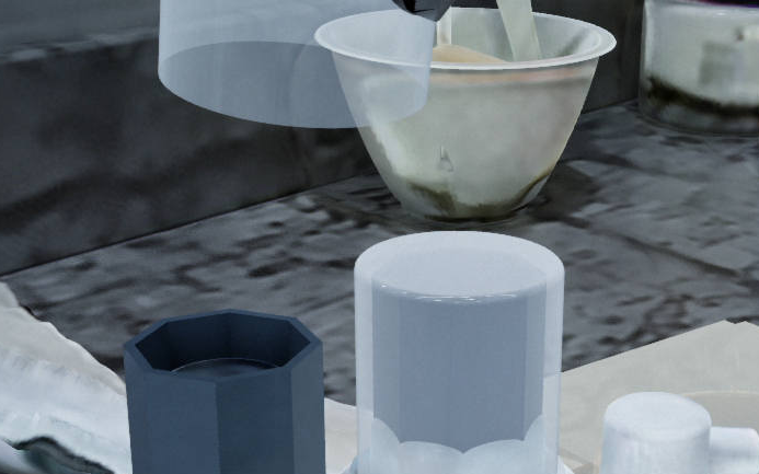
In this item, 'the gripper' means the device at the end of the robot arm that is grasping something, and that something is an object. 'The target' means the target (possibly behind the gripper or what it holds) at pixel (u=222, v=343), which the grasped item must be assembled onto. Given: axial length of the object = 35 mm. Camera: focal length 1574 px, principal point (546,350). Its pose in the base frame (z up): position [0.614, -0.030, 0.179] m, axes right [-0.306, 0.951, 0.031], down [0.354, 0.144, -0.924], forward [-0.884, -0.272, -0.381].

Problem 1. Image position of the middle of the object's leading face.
(294,81)

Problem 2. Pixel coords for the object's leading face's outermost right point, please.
(426,92)

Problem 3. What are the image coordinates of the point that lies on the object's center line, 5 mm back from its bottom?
(297,40)

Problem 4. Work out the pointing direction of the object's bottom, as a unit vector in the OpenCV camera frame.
[-0.14, 0.88, 0.45]

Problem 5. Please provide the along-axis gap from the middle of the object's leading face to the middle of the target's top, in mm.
37

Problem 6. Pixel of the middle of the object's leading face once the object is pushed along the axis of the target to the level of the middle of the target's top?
(303,373)

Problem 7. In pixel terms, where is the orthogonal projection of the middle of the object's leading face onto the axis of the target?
(208,62)

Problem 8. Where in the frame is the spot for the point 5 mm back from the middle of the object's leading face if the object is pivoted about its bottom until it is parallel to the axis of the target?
(293,39)

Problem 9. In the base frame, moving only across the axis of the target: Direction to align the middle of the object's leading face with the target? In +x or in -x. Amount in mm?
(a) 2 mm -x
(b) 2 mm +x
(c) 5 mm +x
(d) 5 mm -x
d

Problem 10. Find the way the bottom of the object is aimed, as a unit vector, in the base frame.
[-0.04, -0.13, -0.99]

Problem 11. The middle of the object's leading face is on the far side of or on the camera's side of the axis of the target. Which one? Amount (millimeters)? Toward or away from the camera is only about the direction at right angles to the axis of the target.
11 mm to the camera's side

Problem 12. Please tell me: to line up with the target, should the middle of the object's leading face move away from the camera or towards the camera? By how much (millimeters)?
11 mm away

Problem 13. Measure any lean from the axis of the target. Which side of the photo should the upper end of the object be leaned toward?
The left.

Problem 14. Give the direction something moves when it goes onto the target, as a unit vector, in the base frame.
[0.00, 0.00, -1.00]

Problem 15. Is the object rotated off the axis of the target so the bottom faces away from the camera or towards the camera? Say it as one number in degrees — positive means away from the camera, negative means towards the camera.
5

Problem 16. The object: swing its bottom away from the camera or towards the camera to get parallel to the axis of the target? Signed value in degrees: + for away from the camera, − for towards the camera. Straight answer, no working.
-5

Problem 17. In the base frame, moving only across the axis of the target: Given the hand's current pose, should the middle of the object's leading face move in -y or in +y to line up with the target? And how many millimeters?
14 mm -y

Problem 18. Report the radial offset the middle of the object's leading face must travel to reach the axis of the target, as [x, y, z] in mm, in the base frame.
[-4.9, -14.1, 0.0]
